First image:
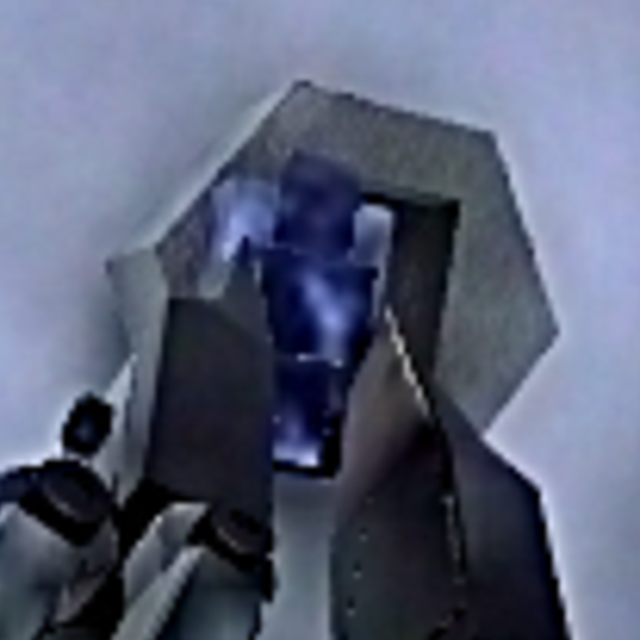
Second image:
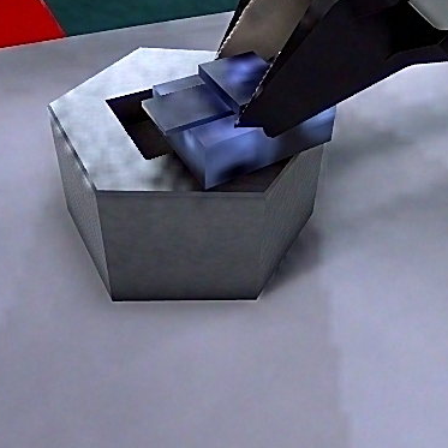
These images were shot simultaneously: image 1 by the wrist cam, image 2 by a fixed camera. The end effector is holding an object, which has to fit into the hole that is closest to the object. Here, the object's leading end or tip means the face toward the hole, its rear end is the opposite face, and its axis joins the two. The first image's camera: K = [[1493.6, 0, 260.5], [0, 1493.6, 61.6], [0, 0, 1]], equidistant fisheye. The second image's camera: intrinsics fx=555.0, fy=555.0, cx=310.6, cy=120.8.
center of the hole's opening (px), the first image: [369, 292]
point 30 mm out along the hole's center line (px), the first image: [482, 276]
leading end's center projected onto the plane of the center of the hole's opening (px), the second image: [244, 135]
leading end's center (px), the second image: [244, 133]
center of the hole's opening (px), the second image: [192, 109]

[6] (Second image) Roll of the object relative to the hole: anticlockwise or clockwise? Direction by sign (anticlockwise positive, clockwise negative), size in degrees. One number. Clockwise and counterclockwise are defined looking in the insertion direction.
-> 1

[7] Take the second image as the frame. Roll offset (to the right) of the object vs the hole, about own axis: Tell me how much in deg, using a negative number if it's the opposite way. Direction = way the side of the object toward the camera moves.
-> 1
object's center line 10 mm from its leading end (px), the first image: [303, 307]
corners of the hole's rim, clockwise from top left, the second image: [104, 100], [229, 69], [279, 118], [146, 160]

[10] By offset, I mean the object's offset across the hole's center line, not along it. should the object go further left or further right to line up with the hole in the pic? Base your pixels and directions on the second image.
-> further left

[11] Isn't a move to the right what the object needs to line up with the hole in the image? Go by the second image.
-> No

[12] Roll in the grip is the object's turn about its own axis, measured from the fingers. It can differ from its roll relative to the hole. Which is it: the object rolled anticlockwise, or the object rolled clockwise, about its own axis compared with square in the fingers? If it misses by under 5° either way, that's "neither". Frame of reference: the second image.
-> anticlockwise
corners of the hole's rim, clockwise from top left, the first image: [311, 164], [461, 200], [426, 417], [271, 388]
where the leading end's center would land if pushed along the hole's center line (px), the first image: [272, 311]
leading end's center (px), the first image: [273, 311]
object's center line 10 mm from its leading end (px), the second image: [246, 88]

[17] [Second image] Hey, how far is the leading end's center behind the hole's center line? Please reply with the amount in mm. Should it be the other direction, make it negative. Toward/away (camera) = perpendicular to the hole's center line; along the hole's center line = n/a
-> -8

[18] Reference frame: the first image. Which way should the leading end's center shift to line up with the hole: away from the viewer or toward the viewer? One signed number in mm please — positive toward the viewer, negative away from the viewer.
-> -12

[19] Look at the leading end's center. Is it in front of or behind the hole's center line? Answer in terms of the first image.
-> in front
